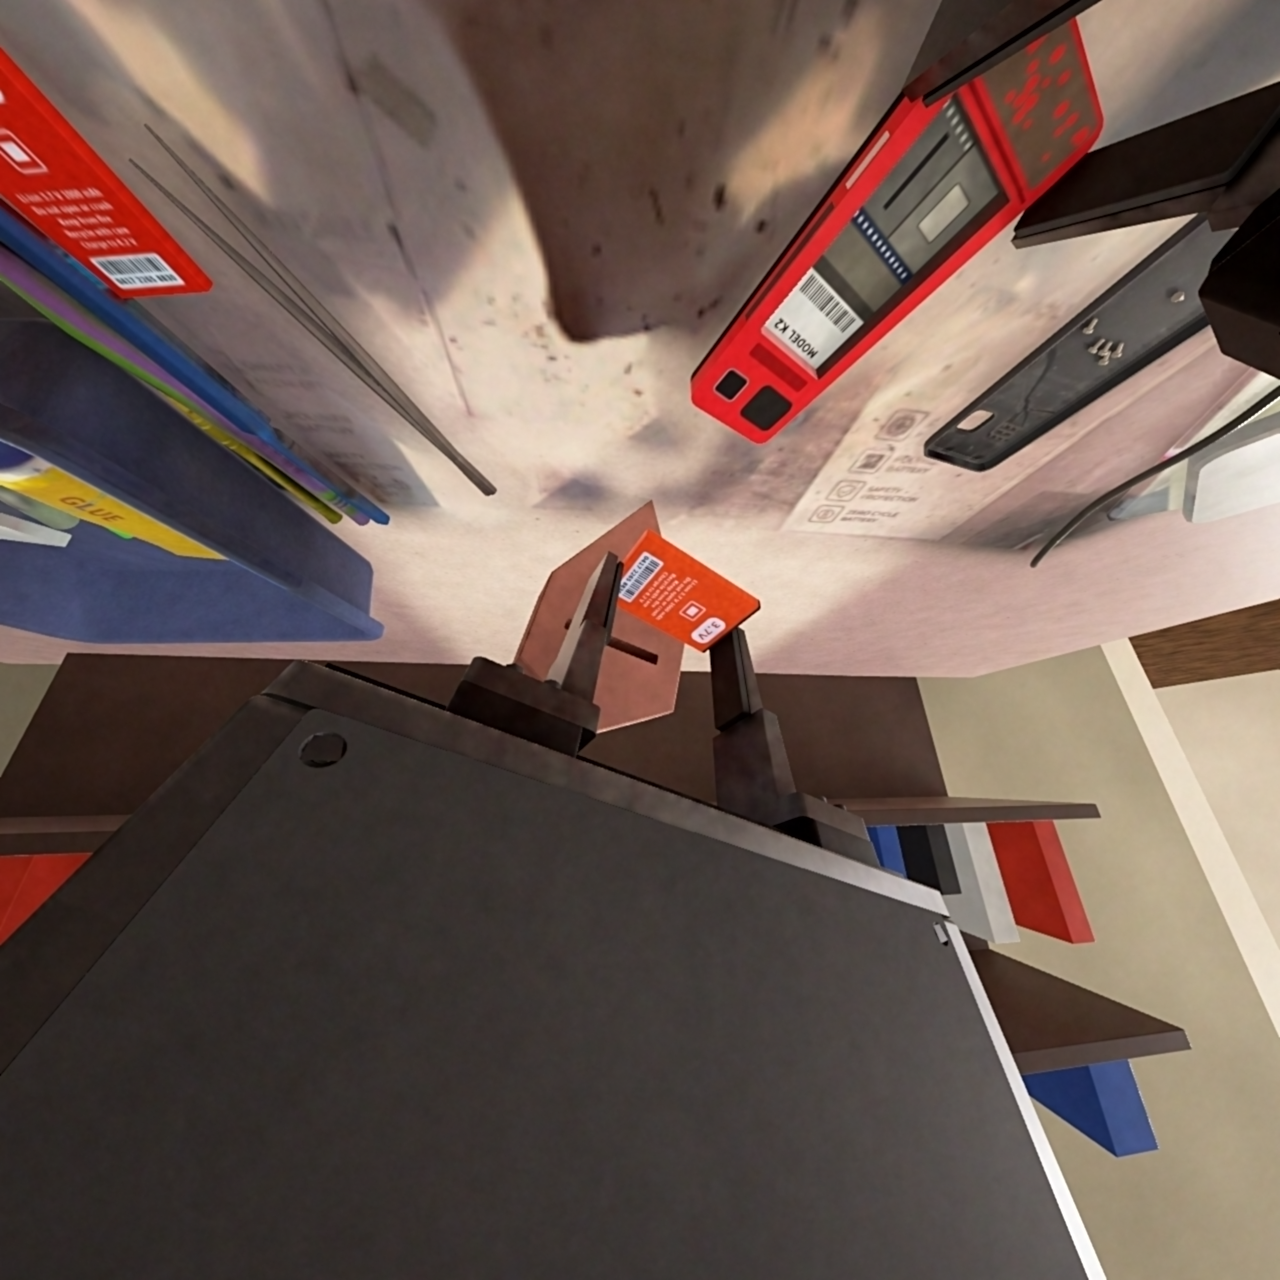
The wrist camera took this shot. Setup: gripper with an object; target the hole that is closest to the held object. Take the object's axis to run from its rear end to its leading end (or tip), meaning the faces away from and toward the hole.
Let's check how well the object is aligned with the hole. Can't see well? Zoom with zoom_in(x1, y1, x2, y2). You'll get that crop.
zoom_in(490, 450, 750, 710)
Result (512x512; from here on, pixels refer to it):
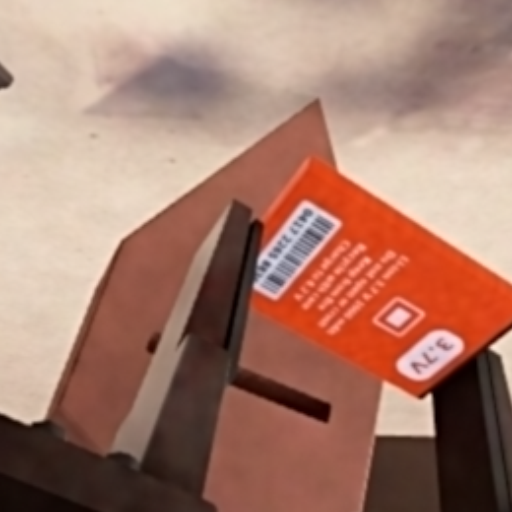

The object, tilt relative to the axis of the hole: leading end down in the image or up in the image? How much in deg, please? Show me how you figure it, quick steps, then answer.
Leading end at (324, 340)
30 mm back along its center line: (415, 250)
If it were straight, that would be at (405, 281)
The difference has a component of 38.1 px up in the image
At about 4.91 px/mm, that's 38.1 / 4.91 = 7.8 mm
Its rear end leans asin(7.8 / 30) = 15° that way, so its leading end points down in the image
Final answer: 15° down

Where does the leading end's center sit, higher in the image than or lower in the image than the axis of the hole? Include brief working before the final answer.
Leading end at (324, 340), hole at (243, 379)
Gap along the axis ≈ 42.0 mm
Pushed straight in, it lands at (247, 397)
Its miss has a component of 17.7 px down in the image
Scale that way ≈ 3.64 px/mm
Offset = 17.7 / 3.64 = 4.9 mm
Final answer: lower

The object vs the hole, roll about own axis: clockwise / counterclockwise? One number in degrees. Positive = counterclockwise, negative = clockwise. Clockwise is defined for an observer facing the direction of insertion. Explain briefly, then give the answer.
Across its leading end, its midline runs from (217, 281) to (421, 394)
Matched to the hole, that would run from (215, 287) to (421, 387)
So it's rolled about 4° clockwise
Final answer: -4

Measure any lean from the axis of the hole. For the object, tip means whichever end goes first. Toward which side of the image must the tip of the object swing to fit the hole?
Right

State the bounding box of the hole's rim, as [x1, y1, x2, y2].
[144, 330, 332, 424]

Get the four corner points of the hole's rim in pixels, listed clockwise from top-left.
(152, 330), (332, 404), (328, 424), (144, 351)

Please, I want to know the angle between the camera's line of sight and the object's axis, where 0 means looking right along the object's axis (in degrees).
52

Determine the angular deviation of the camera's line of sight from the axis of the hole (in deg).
29
